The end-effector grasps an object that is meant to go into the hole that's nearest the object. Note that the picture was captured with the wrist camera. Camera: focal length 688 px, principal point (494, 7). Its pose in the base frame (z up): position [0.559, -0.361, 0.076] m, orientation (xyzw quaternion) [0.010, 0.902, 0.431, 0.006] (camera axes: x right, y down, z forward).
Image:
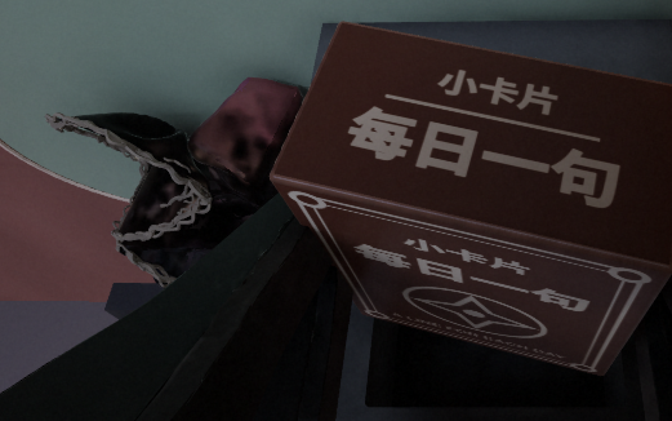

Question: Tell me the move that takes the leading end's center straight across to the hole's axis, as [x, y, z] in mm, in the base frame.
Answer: [0.0, 0.0, 4.6]
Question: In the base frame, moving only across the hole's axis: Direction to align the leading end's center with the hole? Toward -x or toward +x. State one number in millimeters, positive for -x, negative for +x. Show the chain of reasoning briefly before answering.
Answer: Move to the right ≈ 0.0 mm, along [-1.00, 0.00, 0.00]
Move toward the bottom of the picture ≈ 4.6 mm, along [0.00, 0.00, 1.00]
x: 0.0 × -1.0 + 4.6 × 0.0 = 0.0 mm
Final answer: 0.0
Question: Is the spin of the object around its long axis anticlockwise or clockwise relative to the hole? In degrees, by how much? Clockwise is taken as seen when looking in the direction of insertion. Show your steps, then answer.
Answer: Across its leading end, its midline runs from (380, 253) to (613, 310)
Matched to the hole, that would run from (374, 281) to (613, 281)
So it's rolled about 13° clockwise
Final answer: Clockwise, 13°
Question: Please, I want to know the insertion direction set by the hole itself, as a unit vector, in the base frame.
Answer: [0.00, 1.00, 0.00]
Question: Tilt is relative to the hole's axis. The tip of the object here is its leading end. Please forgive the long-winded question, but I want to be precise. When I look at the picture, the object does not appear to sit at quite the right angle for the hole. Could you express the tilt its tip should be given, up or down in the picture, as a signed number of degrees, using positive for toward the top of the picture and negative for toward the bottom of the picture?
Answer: -2°
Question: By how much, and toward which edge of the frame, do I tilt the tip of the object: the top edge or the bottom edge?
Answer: 2° toward the bottom edge
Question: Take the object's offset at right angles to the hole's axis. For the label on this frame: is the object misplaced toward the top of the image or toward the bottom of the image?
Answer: Top
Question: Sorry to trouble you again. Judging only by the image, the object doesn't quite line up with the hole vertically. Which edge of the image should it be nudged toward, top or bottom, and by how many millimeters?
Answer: Bottom, 4.6 mm
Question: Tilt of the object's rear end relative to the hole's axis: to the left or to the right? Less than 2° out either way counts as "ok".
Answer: ok
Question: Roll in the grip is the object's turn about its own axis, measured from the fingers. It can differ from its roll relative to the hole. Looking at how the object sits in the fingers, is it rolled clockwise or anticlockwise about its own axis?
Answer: Clockwise
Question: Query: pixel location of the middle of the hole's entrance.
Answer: (495, 330)
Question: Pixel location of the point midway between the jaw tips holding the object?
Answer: (488, 191)
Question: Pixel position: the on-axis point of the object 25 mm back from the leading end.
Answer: (491, 229)
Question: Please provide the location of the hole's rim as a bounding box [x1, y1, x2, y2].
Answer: [364, 262, 626, 407]
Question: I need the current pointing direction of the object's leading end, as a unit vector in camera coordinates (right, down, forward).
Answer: [0.01, 0.60, 0.80]
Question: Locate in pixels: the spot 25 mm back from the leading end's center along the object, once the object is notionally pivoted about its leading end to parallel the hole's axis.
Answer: (489, 223)
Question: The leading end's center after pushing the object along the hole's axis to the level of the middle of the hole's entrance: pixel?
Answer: (495, 303)
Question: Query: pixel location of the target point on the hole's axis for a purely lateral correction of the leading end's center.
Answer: (493, 310)
